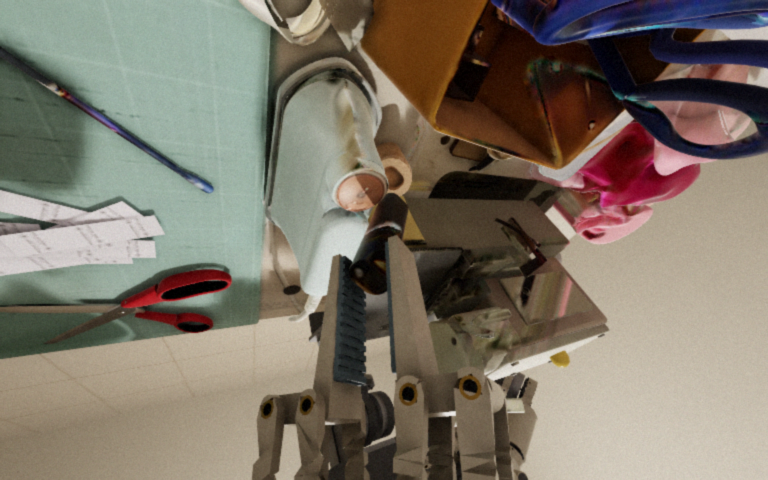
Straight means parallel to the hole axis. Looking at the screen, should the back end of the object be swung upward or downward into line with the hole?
upward

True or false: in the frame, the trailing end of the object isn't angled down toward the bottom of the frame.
False

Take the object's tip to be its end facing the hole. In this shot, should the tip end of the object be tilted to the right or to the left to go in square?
It should be tilted to the left.

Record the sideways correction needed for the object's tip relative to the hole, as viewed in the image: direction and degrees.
Left, 4°

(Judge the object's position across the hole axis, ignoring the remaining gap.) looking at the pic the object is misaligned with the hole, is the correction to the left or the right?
to the left

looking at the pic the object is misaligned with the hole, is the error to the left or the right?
to the right

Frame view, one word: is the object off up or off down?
down

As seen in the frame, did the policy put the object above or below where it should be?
Below
